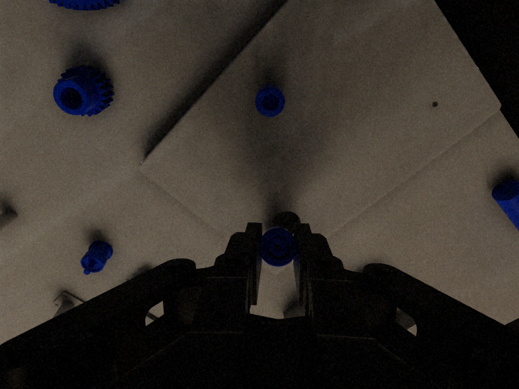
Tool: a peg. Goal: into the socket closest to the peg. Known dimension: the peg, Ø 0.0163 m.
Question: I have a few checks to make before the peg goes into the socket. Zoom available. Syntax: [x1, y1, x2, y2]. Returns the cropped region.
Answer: [190, 170, 370, 350]
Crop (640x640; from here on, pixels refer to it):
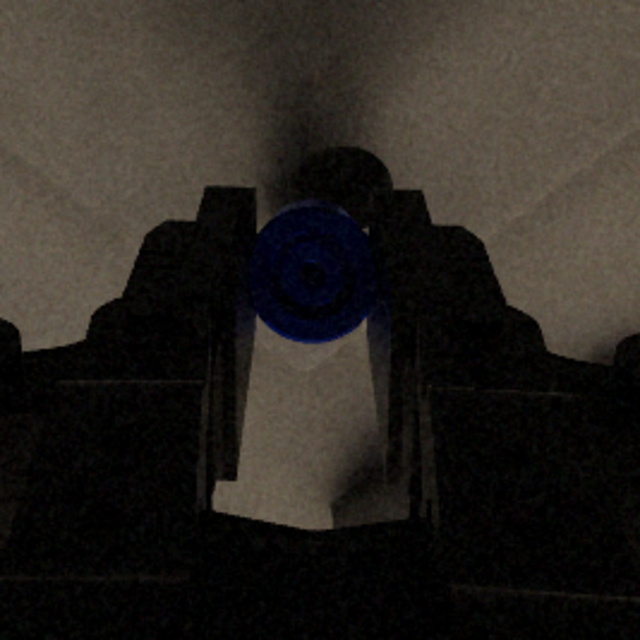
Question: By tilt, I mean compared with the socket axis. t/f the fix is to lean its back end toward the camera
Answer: false
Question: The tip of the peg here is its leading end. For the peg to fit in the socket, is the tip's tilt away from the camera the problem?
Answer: Yes
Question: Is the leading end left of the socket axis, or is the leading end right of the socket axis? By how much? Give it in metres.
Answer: Left, 0.0054 m
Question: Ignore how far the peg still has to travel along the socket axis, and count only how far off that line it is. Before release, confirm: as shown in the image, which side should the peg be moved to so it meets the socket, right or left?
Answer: Right
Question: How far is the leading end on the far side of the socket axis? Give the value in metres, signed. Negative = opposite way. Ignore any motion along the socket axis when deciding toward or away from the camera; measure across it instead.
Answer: 0.0072
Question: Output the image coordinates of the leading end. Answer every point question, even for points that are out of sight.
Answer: x=312, y=249
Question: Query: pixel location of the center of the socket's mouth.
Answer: x=340, y=191
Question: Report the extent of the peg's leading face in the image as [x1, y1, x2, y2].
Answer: [261, 198, 362, 300]
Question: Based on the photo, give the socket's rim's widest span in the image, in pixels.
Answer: 105 px
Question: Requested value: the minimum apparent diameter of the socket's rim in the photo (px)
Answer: 87 px
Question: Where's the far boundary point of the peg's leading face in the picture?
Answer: x=317, y=300
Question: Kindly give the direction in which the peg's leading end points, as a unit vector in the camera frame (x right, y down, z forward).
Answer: [0.05, 0.07, 1.00]
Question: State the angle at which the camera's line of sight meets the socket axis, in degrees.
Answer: 34.2°
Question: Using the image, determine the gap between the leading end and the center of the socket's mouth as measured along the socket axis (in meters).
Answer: 0.0052 m
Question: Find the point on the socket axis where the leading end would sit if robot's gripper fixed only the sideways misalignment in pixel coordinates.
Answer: x=342, y=209
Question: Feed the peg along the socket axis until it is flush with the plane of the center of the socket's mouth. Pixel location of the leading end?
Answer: x=310, y=230
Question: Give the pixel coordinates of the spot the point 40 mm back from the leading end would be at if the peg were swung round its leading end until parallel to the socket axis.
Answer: x=326, y=434
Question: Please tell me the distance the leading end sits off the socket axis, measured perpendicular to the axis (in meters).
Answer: 0.0090 m
